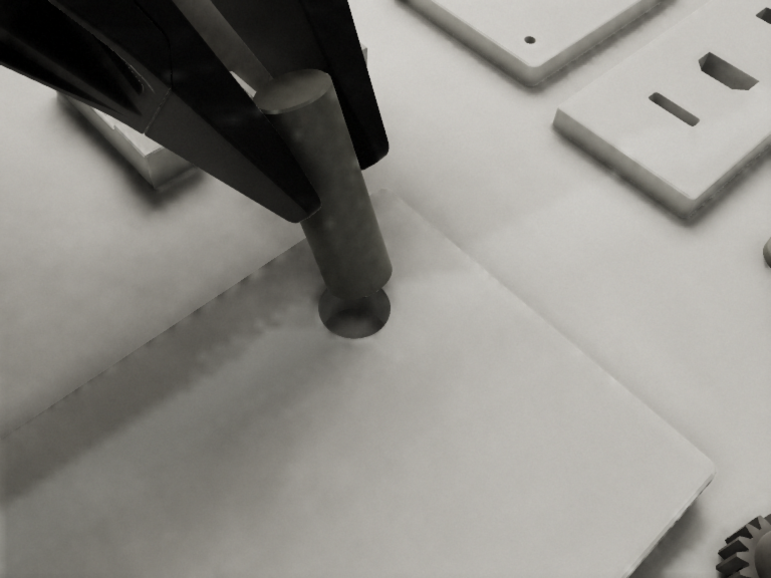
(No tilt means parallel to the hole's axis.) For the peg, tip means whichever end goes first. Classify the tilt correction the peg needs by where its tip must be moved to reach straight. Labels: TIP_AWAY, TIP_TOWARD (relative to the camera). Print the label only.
TIP_AWAY
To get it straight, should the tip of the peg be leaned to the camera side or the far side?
Lean it 14° to the far side.
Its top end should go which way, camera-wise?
Toward the camera.
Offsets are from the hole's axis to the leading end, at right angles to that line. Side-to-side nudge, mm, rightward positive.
-1 mm
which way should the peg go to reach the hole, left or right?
left
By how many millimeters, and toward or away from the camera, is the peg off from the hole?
6 mm away from the camera.
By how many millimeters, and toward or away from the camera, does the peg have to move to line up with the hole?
6 mm toward the camera.
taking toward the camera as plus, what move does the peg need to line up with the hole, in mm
+6 mm
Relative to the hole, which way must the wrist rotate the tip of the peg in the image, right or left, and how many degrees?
Left, 16 degrees
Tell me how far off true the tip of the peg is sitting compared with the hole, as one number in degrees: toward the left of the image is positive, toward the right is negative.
-16°
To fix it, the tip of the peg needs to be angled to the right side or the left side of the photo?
It needs to be angled to the left side.
